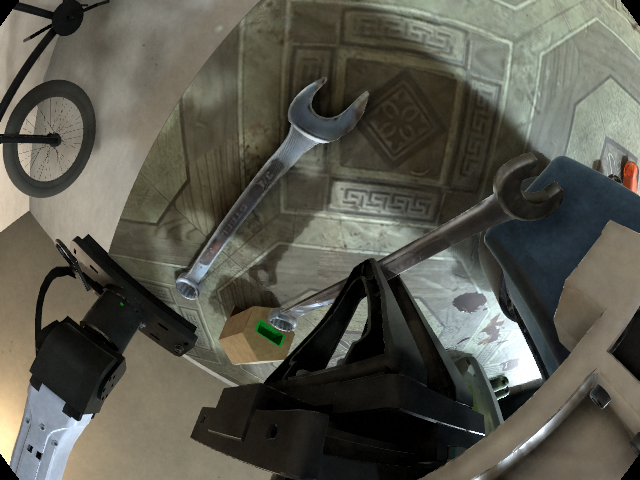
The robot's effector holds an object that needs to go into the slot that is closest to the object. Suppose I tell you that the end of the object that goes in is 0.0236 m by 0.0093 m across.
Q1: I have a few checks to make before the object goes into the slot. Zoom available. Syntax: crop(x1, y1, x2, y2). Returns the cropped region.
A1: crop(220, 250, 370, 400)
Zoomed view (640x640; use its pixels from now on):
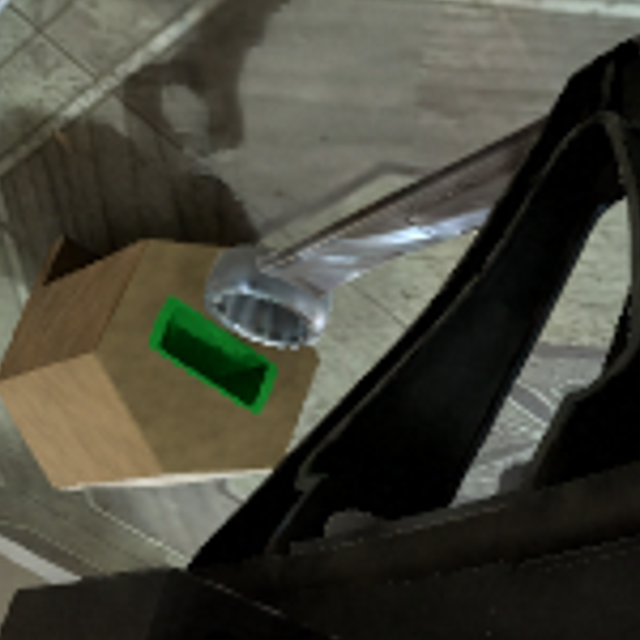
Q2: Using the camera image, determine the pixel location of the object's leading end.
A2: (236, 310)
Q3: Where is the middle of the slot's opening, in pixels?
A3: (215, 356)
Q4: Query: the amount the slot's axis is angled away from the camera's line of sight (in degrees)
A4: 34°
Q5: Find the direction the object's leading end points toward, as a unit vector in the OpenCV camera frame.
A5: [-0.63, 0.44, 0.64]
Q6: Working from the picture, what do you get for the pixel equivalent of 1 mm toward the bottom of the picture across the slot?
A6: 5.0
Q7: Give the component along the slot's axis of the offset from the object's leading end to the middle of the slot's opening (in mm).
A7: 11.0 mm
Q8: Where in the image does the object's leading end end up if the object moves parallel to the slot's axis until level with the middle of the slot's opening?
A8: (206, 320)
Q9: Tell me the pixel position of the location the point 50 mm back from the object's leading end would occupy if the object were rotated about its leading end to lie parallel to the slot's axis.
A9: (408, 249)
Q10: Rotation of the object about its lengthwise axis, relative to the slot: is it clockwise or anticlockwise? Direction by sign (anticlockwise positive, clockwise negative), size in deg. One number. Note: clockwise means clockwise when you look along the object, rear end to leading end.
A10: 4
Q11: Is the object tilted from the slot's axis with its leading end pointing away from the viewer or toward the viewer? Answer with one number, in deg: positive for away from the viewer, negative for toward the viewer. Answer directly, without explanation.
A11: 3
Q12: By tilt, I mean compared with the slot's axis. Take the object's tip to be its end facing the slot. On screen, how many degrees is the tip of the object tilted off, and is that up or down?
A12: 2°, down
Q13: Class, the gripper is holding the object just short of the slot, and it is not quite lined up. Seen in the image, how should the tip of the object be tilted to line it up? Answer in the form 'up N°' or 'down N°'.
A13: up 2°
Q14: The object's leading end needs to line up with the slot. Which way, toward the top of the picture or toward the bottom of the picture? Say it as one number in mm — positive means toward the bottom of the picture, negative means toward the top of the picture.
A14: 7.5
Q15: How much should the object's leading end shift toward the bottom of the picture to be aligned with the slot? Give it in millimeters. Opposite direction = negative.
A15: 7.5
